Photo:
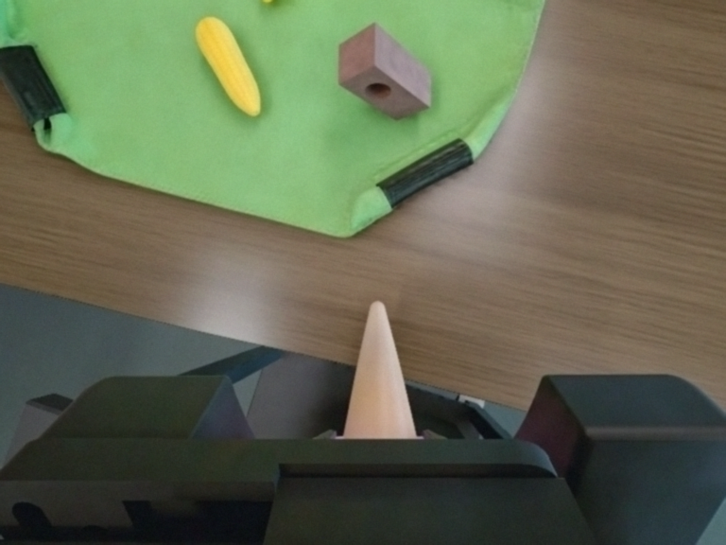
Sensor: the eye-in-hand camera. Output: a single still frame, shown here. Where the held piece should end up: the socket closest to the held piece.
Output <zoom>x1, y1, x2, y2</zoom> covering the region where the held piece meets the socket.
<zoom>250, 0, 670, 420</zoom>
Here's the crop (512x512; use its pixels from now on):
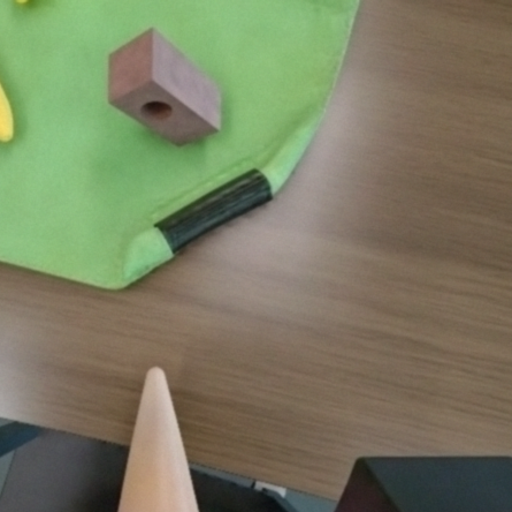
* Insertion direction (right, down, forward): [0.01, -1.00, 0.09]
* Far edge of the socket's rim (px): (155, 120)
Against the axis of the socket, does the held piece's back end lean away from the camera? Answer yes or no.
No
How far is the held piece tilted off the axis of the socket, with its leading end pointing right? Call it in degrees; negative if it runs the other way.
-1
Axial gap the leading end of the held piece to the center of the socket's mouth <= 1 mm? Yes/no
No
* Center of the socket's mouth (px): (156, 111)
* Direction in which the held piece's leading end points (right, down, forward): [0.00, -0.95, 0.31]
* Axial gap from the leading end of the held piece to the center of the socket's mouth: 95.1 mm
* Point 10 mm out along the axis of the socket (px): (155, 137)
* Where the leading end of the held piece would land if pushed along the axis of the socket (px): (157, 110)
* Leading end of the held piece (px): (155, 367)
